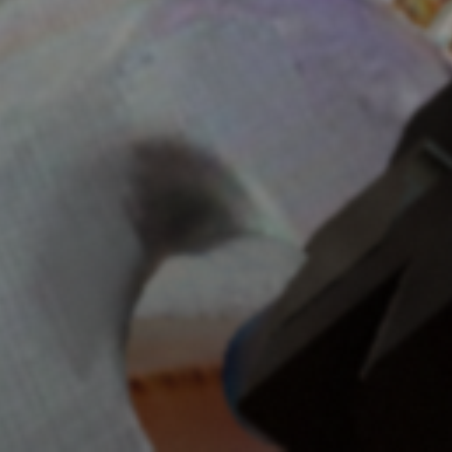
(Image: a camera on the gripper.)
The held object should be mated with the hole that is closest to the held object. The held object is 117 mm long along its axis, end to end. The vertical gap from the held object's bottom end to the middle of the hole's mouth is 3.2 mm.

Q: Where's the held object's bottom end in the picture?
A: (279, 380)
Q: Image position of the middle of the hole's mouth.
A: (245, 359)
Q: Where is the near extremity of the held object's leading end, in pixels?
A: (228, 412)
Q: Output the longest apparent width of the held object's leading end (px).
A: 138 px
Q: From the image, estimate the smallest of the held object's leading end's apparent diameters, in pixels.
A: 115 px
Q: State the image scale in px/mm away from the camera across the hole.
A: 8.6
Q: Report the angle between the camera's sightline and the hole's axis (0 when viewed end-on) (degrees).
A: 34°
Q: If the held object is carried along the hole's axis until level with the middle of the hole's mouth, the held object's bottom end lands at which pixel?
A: (262, 390)
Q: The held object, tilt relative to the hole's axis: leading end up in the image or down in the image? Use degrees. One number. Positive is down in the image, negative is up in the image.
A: 3
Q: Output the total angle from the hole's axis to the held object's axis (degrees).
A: 4°
